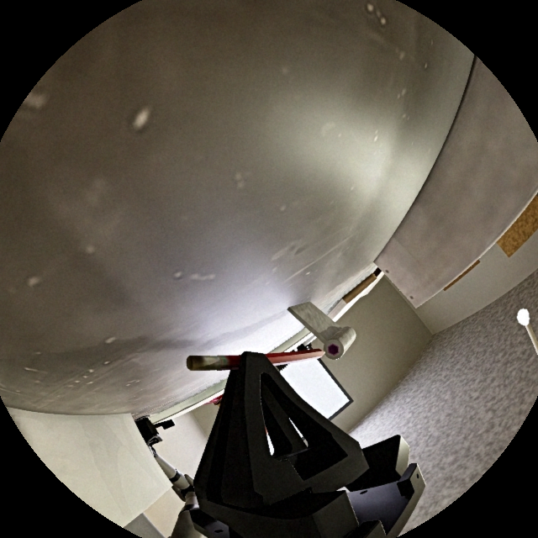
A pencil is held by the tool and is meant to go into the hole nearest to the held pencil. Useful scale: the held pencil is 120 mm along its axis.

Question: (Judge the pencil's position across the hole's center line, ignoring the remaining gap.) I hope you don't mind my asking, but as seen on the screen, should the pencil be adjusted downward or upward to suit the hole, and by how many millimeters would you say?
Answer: Downward, 4 mm

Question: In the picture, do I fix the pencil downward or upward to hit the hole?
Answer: Fix it downward in the picture.

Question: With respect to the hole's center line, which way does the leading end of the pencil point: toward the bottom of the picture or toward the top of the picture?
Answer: Down

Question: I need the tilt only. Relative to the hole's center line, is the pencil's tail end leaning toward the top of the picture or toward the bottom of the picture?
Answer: Up
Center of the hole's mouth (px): (333, 349)
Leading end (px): (325, 352)
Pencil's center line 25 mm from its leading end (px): (308, 354)
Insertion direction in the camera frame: [0.59, 0.02, 0.81]
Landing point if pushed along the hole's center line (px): (332, 345)
